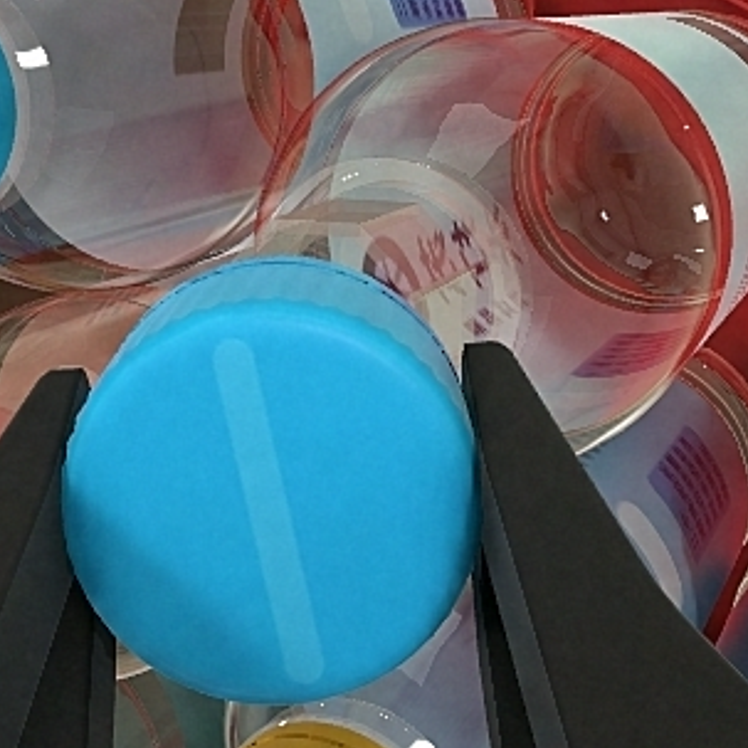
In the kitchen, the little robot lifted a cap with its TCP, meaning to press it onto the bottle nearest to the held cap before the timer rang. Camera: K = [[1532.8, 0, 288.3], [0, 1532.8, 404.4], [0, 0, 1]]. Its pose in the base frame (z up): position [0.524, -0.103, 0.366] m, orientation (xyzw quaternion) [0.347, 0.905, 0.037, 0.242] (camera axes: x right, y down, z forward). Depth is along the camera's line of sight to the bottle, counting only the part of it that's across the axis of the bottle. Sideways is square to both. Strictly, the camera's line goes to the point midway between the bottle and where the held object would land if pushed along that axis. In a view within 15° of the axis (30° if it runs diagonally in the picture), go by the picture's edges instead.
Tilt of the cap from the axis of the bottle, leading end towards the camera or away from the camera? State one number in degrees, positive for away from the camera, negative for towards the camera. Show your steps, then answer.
Leading end at [282, 439]
20 mm back along its center line: [270, 513]
If it were straight, that would be at [161, 514]
The difference has a component of 83.8 px towards the camera
At about 12.45 px/mm, that's 83.8 / 12.45 = 6.7 mm
Its back end leans asin(6.7 / 20) = 20° that way, so its leading end points away from the camera
Answer: +20
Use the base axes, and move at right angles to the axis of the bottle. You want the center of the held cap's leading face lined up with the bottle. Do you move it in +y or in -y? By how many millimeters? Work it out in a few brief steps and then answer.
Move down in the image ≈ -7.0 mm, along [0.23, 0.97, 0.00]
Move away from the camera ≈ 8.3 mm, along [0.97, -0.23, 0.00]
y: -7.0 × 0.97 + 8.3 × -0.23 = -8.7 mm
Answer: -y, 8.7 mm
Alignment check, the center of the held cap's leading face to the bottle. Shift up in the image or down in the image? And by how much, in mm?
Up, 7.0 mm
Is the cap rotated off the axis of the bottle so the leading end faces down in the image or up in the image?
Up
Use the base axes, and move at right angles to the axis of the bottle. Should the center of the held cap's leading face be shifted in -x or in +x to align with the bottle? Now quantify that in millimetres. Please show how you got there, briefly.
Move down in the image ≈ -7.0 mm, along [0.23, 0.97, 0.00]
Move away from the camera ≈ 8.3 mm, along [0.97, -0.23, 0.00]
x: -7.0 × 0.23 + 8.3 × 0.97 = 6.4 mm
Answer: +x, 6.4 mm
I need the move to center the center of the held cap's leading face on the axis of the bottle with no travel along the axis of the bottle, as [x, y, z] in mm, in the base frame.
[6.4, -8.7, 0.0]
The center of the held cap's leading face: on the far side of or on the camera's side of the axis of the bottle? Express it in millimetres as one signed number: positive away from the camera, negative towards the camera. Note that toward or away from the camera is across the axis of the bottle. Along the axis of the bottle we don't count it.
-8.3
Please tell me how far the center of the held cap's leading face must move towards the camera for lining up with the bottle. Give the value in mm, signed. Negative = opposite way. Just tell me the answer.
-8.3
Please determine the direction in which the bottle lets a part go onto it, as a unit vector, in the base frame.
[0.00, 0.00, -1.00]
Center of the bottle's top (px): [314, 332]
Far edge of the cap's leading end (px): [130, 534]
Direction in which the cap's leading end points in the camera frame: [0.04, -0.23, 0.97]
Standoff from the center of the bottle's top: 31.1 mm
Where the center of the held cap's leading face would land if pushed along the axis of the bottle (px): [415, 358]
